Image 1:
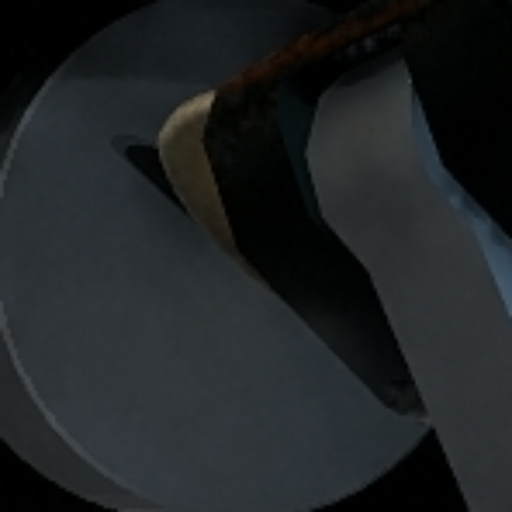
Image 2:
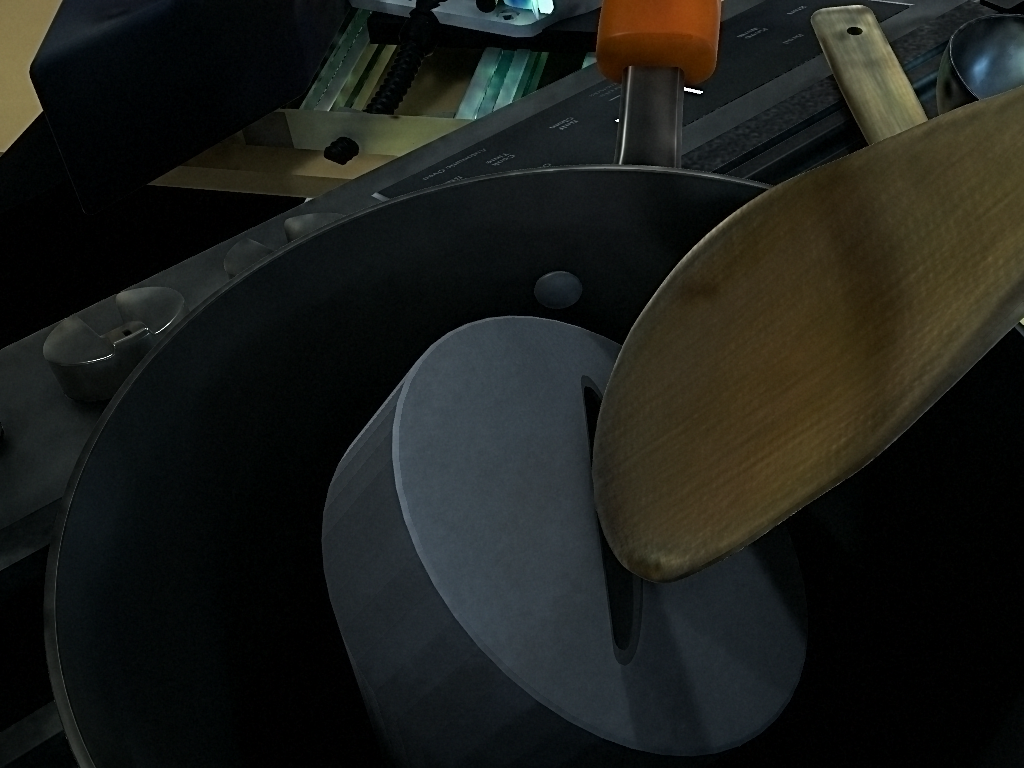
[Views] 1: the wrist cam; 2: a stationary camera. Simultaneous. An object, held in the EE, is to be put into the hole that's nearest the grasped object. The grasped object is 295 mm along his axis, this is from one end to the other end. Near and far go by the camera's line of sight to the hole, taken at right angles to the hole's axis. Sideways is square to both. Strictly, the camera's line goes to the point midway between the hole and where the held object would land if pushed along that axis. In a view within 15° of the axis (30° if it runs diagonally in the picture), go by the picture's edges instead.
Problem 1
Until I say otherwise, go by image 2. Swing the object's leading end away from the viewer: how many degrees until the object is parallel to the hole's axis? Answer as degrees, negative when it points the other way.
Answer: 1
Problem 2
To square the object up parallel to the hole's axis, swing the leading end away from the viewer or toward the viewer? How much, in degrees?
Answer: 1° away
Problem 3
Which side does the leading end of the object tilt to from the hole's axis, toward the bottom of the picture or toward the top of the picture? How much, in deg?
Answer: 5° up
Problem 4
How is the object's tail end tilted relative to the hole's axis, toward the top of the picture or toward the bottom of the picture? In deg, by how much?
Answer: 5° down
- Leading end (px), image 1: (239, 251)
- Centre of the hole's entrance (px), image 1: (262, 248)
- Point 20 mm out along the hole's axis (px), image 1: (313, 235)
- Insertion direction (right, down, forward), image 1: [-0.61, 0.17, 0.77]
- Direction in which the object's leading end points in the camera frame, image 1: [-0.67, 0.20, 0.71]
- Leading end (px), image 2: (601, 490)
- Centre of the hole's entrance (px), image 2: (616, 510)
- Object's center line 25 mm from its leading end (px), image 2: (692, 424)
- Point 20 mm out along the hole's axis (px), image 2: (681, 453)
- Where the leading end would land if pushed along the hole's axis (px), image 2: (600, 492)
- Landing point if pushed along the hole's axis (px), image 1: (238, 251)
